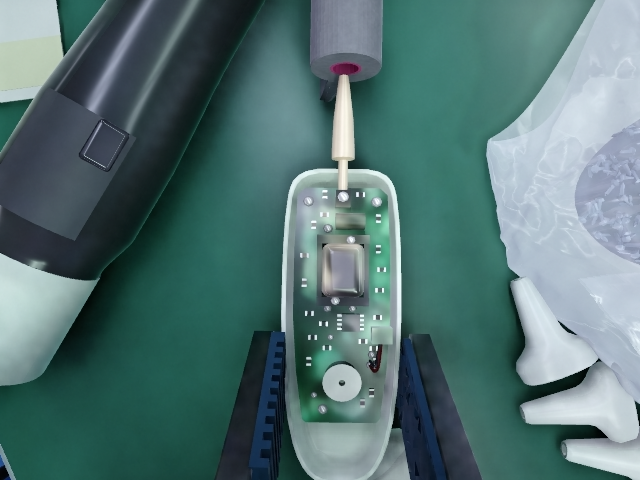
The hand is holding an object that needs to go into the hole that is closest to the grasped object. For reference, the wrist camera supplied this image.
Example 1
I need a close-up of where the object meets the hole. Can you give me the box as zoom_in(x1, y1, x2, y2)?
zoom_in(270, 20, 400, 150)
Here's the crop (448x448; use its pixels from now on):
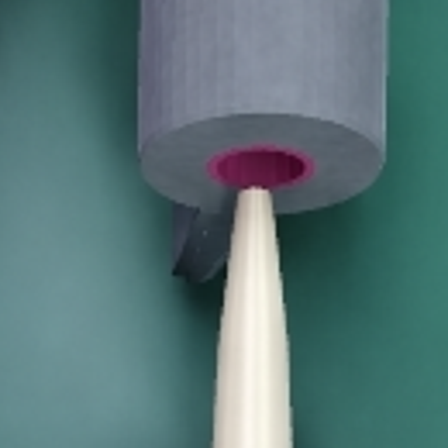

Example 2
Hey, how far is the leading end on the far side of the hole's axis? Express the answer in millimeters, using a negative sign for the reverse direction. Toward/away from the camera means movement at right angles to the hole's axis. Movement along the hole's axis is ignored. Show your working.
Leading end at (254, 194), hole at (260, 168)
Gap along the axis ≈ 1.3 mm
Pushed straight in, it lands at (254, 179)
Its miss has a component of 11.4 px further from the camera
Scale that way ≈ 4.91 px/mm
Offset = 11.4 / 4.91 = 2.3 mm
So: 2.3

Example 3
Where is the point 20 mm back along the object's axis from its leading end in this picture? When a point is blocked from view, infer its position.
(252, 426)

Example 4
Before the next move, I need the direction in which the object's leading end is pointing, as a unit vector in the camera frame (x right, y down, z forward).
[0.01, -1.00, 0.02]

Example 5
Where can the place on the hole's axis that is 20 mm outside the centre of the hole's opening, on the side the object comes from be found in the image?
(257, 406)

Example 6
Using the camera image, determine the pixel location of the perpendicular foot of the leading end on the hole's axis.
(260, 183)
